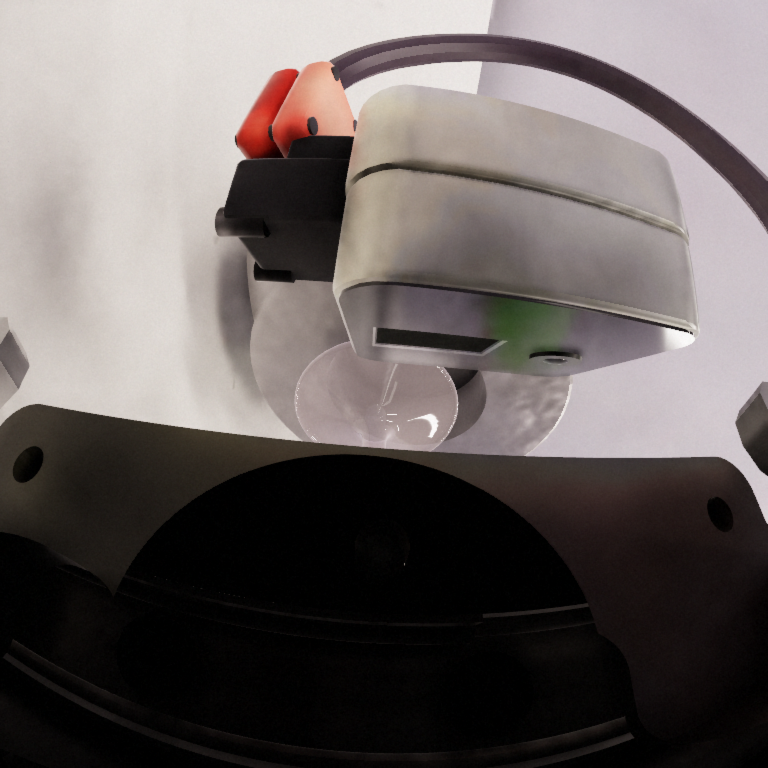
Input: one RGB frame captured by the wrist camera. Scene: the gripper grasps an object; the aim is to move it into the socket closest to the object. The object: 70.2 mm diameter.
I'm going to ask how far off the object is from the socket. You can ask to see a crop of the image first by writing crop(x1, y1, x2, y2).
crop(200, 210, 600, 610)
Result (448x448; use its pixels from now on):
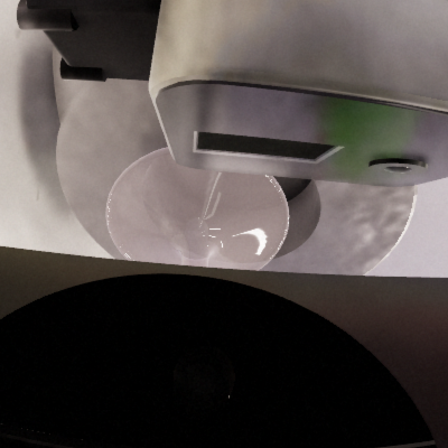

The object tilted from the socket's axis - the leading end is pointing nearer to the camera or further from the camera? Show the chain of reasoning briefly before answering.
If it were straight, the object would be seen about 49° from end-on
It's seen about 41° from end-on
Its back end leans 49 - 41 = 8° nearer to the camera, so its leading end points further from the camera
=> Further

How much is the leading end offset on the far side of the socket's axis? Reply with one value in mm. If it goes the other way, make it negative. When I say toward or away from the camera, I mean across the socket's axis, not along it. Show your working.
Leading end at [197, 221], socket at [229, 208]
Gap along the axis ≈ 8.8 mm
Pushed straight in, it lands at [201, 204]
Its miss has a component of 2.7 px further from the camera
Scale that way ≈ 1.73 px/mm
Offset = 2.7 / 1.73 = 1.6 mm
=> +1.6

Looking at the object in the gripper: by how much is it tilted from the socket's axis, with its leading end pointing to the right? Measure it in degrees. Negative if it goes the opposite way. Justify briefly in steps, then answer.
Leading end at [197, 221]
10 mm back along its center line: [196, 238]
If it were straight, that would be at [192, 240]
The difference has a component of 3.4 px to the right
At about 2.72 px/mm, that's 3.4 / 2.72 = 1.2 mm
Its back end leans asin(1.2 / 10) = 7° that way, so its leading end points to the left
=> -7

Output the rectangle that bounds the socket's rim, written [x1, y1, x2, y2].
[142, 134, 320, 262]

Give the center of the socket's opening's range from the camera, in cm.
16.9 cm

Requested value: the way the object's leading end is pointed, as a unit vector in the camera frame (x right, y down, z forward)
[0.02, -0.60, 0.80]
